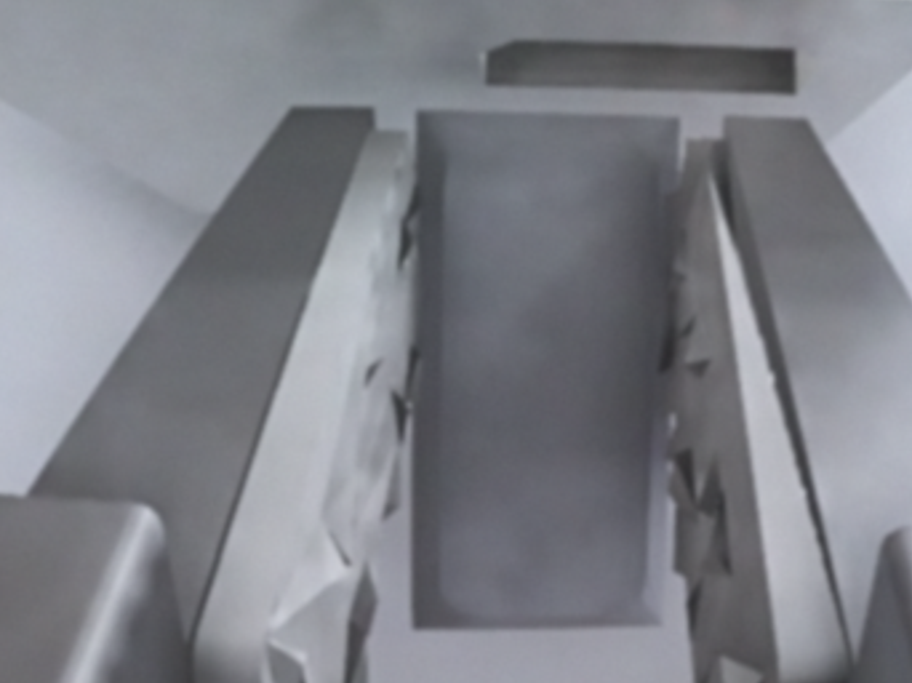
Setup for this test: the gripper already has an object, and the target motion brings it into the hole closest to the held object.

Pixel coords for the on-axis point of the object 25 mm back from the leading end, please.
x=537, y=565

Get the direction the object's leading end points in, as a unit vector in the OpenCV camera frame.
[0.02, -1.00, -0.08]

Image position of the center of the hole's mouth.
x=649, y=68

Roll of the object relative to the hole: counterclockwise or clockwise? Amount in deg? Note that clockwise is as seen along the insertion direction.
Clockwise, 6.1°

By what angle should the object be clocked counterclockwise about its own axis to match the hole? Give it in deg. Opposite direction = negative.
6.1

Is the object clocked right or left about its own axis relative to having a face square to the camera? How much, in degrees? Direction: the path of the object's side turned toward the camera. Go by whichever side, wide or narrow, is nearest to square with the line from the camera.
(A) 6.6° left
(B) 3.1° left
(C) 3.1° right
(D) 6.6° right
D

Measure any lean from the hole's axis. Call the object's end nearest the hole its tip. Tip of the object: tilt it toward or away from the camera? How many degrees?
Away, 9.6°

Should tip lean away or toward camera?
away

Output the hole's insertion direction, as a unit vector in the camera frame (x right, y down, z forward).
[0.02, -1.00, 0.09]

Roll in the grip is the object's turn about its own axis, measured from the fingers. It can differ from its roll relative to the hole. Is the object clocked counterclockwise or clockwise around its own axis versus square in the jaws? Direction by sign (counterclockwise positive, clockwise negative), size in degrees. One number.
-7.4

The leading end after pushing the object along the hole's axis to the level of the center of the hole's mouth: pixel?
x=547, y=76

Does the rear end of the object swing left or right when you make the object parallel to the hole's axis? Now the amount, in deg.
Right, 0.5°

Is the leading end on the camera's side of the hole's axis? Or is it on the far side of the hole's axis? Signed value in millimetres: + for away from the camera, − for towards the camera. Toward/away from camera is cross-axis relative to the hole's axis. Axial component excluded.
2.2

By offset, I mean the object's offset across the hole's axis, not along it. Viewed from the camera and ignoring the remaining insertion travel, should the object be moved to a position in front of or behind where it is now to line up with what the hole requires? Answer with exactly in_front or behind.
in_front

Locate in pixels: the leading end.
x=547, y=113

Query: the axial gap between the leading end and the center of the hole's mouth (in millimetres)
2.1 mm
